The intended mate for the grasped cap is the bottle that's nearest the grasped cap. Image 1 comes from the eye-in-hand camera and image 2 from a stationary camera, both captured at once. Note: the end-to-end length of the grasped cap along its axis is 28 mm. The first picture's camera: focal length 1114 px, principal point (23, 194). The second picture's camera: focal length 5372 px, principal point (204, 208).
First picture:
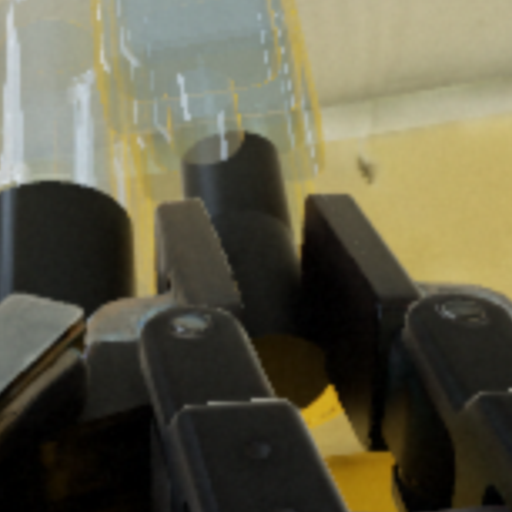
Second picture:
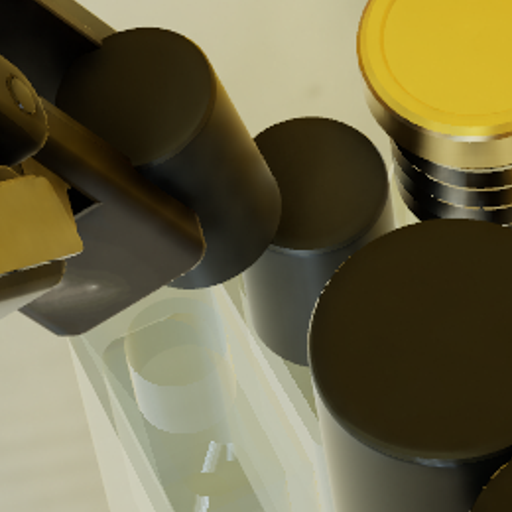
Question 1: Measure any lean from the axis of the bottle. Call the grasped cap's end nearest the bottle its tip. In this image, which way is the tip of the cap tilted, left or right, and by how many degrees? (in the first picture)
Left, 4 degrees

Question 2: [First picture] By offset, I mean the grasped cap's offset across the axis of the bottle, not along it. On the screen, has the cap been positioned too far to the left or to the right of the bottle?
It has been positioned too far to the right.

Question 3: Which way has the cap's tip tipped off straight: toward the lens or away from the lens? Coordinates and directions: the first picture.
Away from the lens, by 10°.

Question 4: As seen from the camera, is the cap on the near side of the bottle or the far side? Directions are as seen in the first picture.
far

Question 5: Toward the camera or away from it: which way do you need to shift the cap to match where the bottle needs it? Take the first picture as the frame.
Toward

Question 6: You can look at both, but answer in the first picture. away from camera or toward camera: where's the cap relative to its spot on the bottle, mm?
away from camera, 6.8 mm
